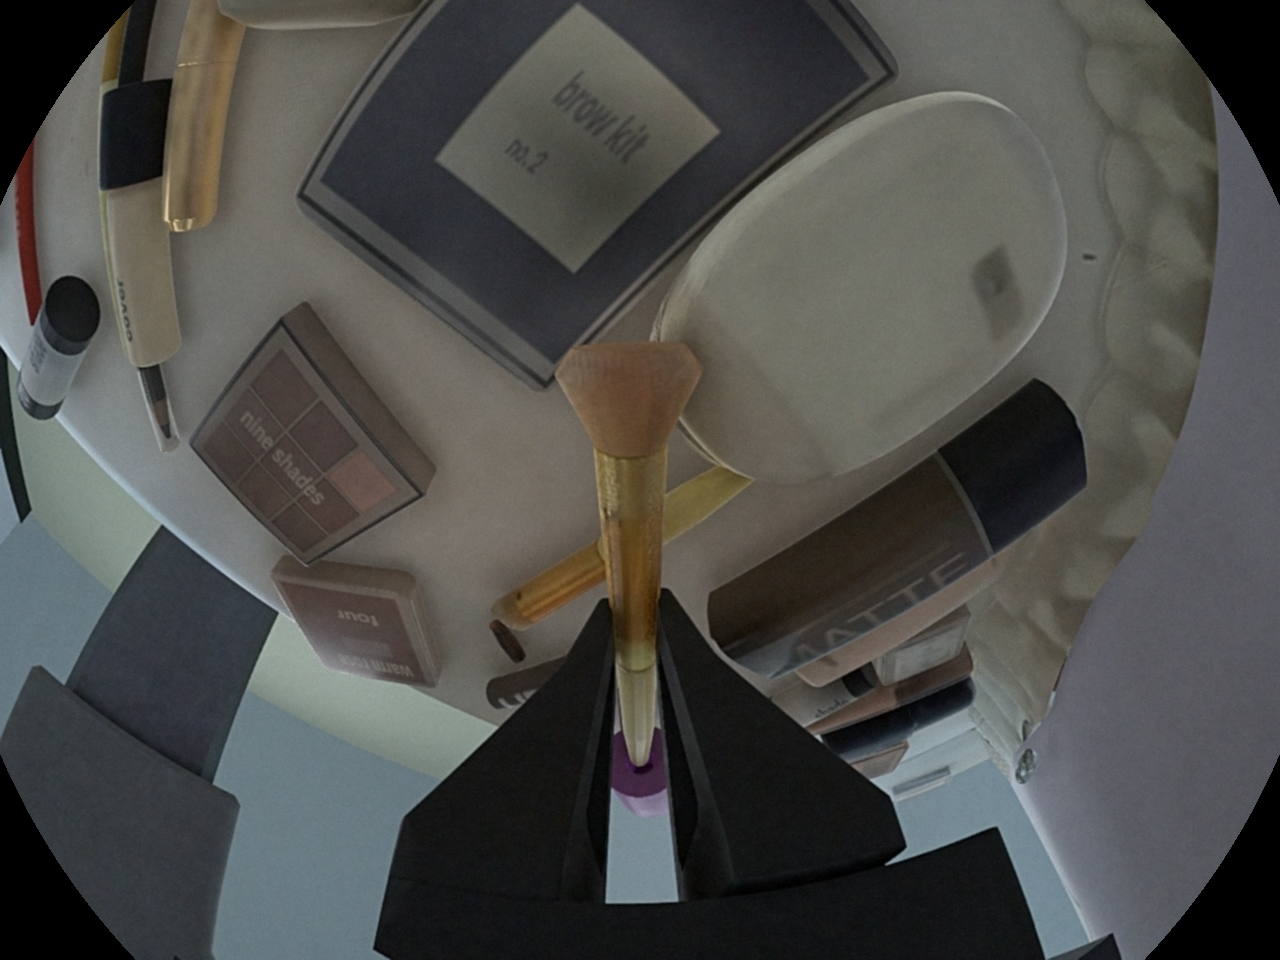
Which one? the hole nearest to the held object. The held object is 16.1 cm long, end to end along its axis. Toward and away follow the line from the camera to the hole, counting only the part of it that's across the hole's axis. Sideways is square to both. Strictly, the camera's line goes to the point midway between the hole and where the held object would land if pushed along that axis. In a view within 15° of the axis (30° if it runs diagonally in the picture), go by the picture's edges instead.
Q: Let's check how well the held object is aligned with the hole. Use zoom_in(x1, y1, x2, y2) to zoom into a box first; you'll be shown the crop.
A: zoom_in(570, 690, 670, 790)
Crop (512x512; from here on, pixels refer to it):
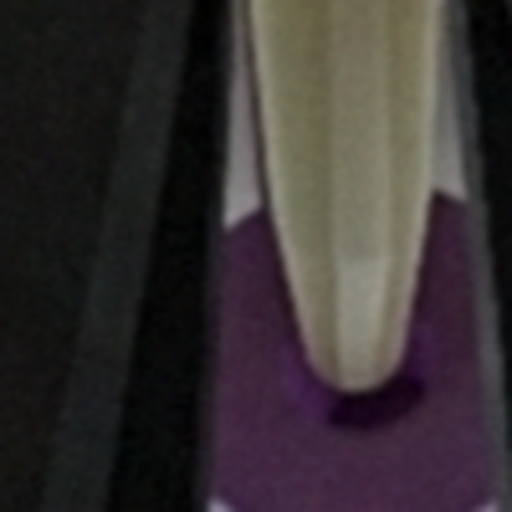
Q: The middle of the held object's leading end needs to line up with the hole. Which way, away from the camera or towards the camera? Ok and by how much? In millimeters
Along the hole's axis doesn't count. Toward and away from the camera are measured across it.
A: 0 mm
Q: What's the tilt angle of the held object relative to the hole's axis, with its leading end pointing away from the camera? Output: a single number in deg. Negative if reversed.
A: 0
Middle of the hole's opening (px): (357, 358)
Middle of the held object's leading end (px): (355, 352)
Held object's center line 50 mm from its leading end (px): (333, 74)
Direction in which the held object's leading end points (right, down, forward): [0.03, 0.80, 0.59]
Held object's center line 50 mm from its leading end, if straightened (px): (252, 106)
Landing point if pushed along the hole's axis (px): (358, 359)
